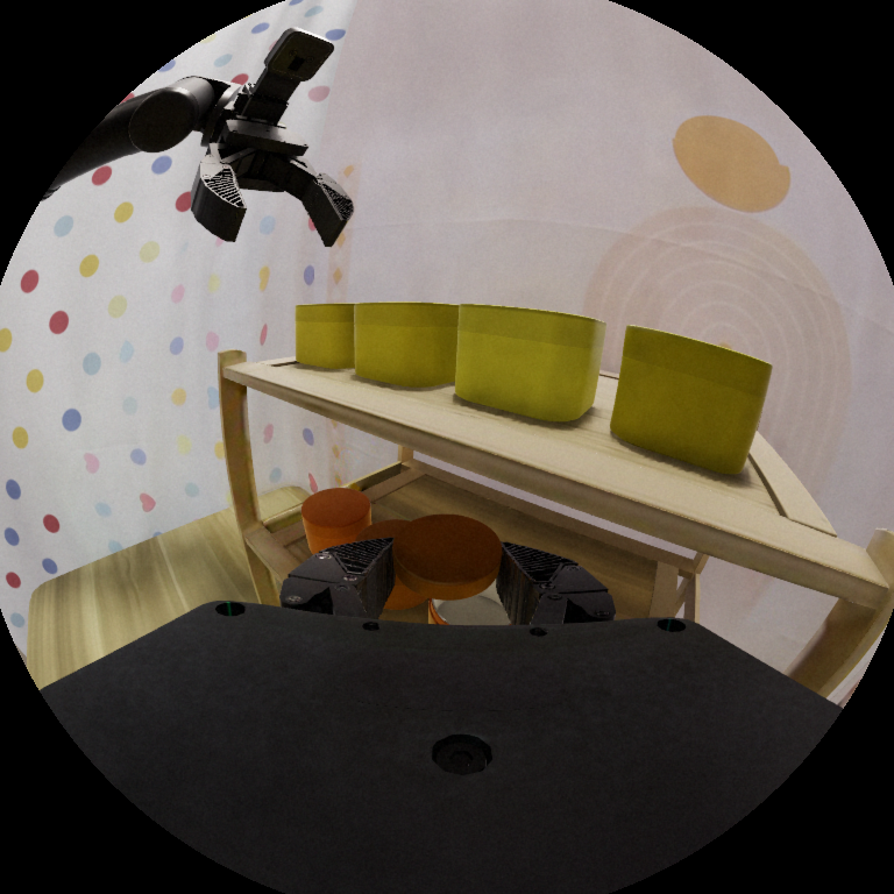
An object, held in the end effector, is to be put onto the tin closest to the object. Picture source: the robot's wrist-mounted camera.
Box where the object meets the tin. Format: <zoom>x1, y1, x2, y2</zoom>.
<zoom>320, 390, 600, 670</zoom>
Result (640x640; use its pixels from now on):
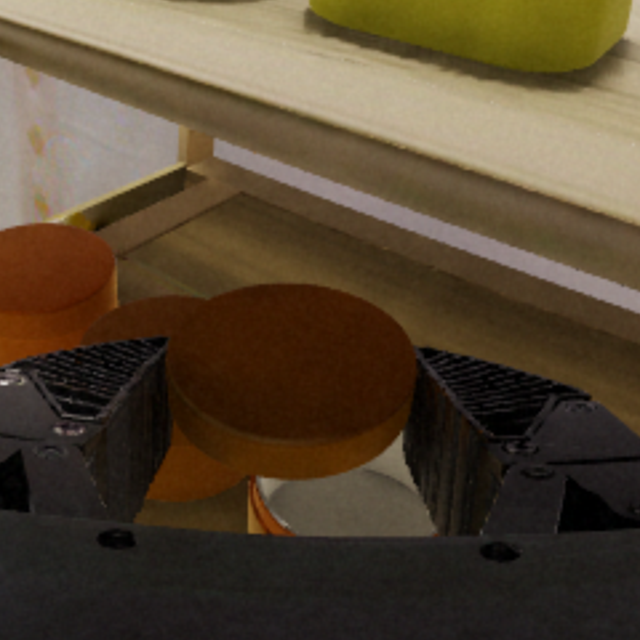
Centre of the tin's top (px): (359, 471)
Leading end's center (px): (289, 390)
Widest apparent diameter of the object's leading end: 243 px
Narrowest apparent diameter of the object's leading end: 162 px
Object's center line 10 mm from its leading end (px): (291, 355)
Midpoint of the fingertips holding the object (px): (289, 395)
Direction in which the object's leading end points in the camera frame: [-0.04, 0.92, 0.39]
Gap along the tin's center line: 25.6 mm
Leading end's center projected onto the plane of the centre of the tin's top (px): (283, 467)
